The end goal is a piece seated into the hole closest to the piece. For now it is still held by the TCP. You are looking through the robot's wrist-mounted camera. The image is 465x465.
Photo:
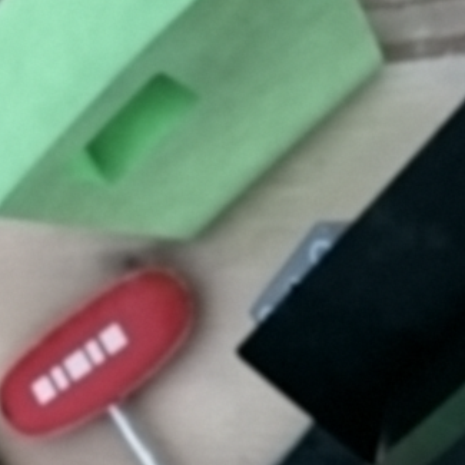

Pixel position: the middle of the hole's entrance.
[133, 133]
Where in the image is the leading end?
[306, 263]
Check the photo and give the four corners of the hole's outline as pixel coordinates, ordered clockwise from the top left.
[159, 69], [202, 97], [112, 186], [58, 173]
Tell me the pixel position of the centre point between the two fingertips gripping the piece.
[406, 374]
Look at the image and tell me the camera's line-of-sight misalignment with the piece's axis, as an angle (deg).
69°
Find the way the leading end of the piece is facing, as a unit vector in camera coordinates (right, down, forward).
[-0.60, -0.69, 0.41]
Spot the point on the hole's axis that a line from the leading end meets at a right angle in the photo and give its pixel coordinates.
[253, 289]
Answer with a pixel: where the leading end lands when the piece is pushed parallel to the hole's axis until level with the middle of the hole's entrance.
[194, 126]
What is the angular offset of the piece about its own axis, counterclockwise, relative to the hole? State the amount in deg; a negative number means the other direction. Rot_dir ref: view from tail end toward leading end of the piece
20
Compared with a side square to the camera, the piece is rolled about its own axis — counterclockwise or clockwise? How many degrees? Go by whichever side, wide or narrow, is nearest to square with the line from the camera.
Counterclockwise, 31°
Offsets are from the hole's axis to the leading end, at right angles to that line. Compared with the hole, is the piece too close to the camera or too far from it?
Too far
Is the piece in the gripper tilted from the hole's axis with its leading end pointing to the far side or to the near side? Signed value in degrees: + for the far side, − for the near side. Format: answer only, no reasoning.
12
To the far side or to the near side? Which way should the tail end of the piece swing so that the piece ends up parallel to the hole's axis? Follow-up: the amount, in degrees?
Far side, 12°
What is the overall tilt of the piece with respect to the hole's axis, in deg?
12°
